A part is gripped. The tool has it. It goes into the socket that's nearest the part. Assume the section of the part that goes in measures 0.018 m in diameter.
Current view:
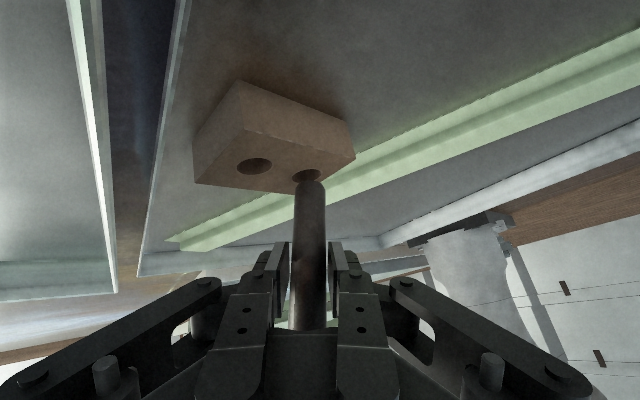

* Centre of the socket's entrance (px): (306, 176)
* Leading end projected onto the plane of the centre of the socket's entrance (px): (306, 169)
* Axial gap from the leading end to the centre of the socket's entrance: 10.7 mm

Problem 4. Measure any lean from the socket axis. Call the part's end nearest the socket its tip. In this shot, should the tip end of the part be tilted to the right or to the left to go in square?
It should be tilted to the left.
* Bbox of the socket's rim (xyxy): [291, 169, 321, 182]
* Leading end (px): (310, 186)

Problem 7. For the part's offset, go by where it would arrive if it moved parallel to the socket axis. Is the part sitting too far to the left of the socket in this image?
No

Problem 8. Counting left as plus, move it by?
1.0 mm
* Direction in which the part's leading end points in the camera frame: [0.01, -0.92, 0.40]
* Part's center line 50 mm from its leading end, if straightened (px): (328, 271)
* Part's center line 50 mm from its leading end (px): (308, 272)
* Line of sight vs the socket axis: 66°

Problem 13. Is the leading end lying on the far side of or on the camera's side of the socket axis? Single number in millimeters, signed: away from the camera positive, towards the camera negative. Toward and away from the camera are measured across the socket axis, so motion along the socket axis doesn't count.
-8.9

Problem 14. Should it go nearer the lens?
No

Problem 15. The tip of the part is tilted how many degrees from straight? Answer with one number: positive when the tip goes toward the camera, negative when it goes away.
-4°

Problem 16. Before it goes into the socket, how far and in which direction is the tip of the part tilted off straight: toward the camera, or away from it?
4° away from the camera
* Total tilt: 13°
